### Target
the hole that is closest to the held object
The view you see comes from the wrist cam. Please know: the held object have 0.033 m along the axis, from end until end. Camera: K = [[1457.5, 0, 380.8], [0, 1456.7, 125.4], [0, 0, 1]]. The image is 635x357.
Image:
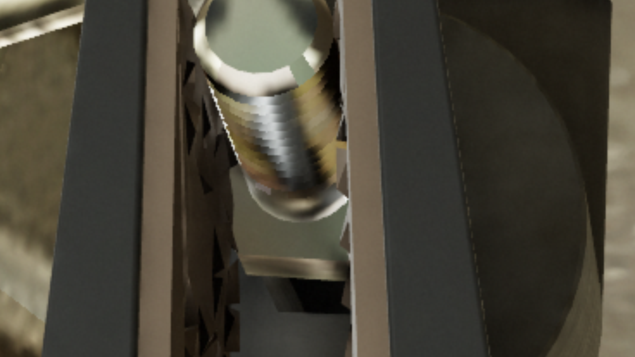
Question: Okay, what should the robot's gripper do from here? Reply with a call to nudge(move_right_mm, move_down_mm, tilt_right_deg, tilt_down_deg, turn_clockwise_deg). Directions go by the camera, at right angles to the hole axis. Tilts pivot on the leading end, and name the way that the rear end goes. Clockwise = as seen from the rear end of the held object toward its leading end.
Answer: nudge(1.0, 0.2, -7, 4, 0)
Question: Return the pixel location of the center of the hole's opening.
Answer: [339, 220]
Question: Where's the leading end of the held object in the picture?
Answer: [309, 195]
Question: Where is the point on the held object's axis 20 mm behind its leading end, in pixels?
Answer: [283, 102]
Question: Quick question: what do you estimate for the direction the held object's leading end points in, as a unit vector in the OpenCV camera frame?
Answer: [0.06, 0.40, 0.92]
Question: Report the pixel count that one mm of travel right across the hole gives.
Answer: 10.4
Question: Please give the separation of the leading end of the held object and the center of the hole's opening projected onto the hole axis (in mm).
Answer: 8.1
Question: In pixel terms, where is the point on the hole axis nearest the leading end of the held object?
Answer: [320, 197]
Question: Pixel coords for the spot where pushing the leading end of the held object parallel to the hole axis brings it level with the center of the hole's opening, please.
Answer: [328, 218]
